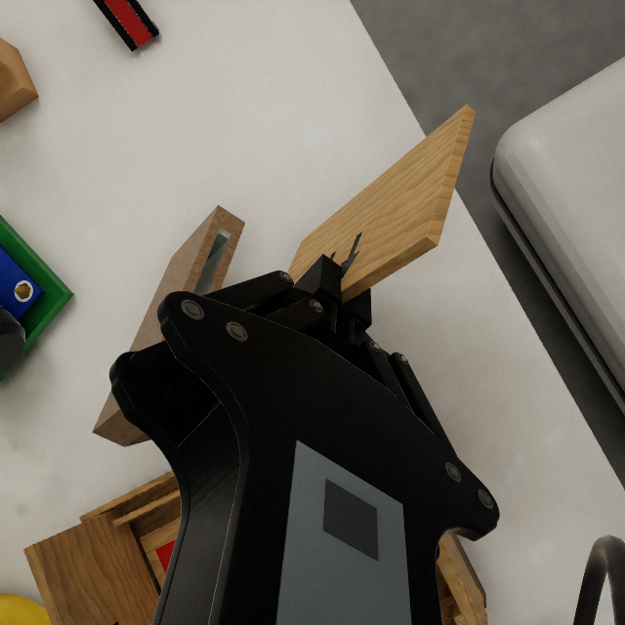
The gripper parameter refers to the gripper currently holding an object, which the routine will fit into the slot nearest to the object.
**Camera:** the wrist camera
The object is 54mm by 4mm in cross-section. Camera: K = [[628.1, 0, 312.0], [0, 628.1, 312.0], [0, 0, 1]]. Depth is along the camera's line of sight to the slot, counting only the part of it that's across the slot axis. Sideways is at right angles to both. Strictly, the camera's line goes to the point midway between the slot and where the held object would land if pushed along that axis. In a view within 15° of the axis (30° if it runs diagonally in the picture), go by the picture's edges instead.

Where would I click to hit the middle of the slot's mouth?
(201, 290)
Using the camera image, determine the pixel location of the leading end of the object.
(282, 294)
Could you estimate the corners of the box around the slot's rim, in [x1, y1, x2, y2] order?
[169, 232, 228, 357]
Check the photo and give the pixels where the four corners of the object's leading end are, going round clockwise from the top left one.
(301, 240), (309, 246), (260, 355), (251, 349)
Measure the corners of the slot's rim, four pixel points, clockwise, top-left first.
(218, 232), (228, 238), (182, 357), (169, 350)
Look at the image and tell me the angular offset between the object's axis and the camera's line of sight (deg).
38.2°
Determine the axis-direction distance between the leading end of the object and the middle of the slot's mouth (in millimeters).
5.7 mm
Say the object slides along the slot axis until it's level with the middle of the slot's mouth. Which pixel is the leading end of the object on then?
(274, 301)
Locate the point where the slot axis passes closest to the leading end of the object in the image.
(209, 283)
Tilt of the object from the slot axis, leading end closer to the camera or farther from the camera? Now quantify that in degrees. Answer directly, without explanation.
farther, 5.8°
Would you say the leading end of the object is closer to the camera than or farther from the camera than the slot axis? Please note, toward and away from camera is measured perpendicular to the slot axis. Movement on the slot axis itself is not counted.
farther
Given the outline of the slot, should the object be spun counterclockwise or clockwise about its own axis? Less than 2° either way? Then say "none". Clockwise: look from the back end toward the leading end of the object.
counterclockwise
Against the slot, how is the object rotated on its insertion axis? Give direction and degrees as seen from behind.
Clockwise 4.9°
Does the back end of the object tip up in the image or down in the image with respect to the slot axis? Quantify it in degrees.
down, 0.8°
